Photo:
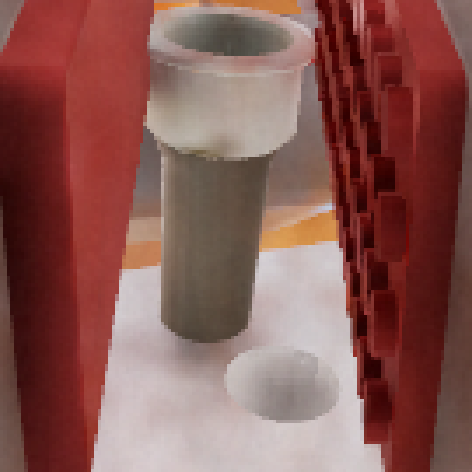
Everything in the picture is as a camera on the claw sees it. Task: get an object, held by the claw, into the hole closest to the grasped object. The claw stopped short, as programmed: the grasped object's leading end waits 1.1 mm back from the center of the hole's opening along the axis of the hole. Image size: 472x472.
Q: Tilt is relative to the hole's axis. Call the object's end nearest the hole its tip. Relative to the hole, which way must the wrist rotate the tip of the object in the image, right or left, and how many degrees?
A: Left, 2 degrees

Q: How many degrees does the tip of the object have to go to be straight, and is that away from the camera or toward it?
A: 7°, away from the camera

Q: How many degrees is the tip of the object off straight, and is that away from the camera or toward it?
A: 7°, toward the camera

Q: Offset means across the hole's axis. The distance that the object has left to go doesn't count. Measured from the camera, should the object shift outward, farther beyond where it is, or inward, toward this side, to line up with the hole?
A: Inward

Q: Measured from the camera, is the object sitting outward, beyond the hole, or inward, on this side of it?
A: Outward
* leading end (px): (203, 321)
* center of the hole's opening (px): (283, 382)
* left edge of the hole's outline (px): (224, 374)
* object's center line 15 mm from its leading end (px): (215, 171)
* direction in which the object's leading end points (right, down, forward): [-0.08, 0.89, 0.45]
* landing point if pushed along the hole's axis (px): (202, 331)
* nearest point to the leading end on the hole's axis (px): (284, 373)
